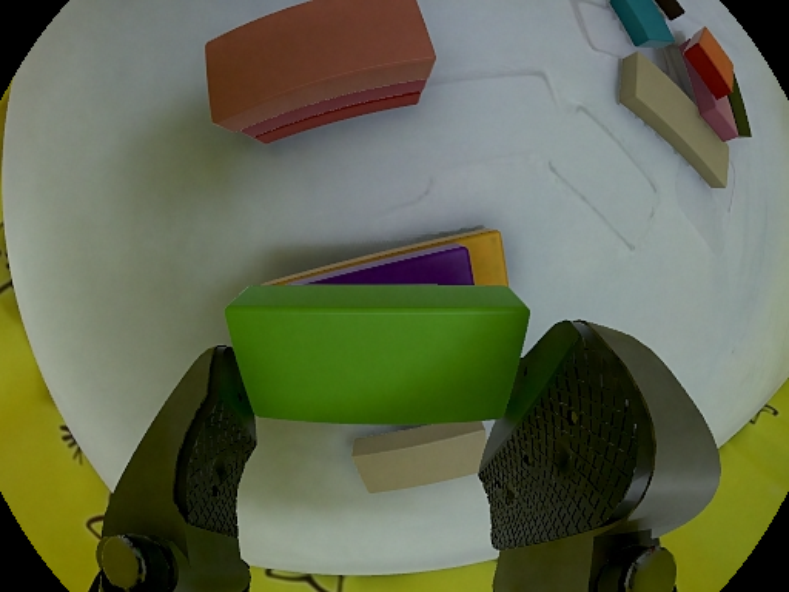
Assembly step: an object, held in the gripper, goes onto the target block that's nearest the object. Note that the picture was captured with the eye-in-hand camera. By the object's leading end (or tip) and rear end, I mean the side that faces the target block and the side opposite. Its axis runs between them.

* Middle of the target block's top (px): [379, 316]
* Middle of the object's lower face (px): [377, 342]
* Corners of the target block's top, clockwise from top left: [270, 292], [469, 244], [484, 338], [301, 378]
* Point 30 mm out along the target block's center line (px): [375, 365]
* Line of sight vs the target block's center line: 19 deg
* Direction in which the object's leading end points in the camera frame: [-0.01, -0.39, 0.92]
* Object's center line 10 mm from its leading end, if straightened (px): [375, 362]
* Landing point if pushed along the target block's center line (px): [379, 315]
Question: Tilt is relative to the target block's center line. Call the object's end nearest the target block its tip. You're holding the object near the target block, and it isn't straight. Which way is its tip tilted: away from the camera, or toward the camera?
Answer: toward
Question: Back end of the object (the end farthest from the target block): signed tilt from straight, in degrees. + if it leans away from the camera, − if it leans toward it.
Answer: 8°
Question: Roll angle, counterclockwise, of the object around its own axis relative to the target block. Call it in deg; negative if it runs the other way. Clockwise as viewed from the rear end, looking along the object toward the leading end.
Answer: -13
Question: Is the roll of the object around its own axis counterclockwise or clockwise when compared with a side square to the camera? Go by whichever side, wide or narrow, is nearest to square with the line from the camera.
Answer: Counterclockwise
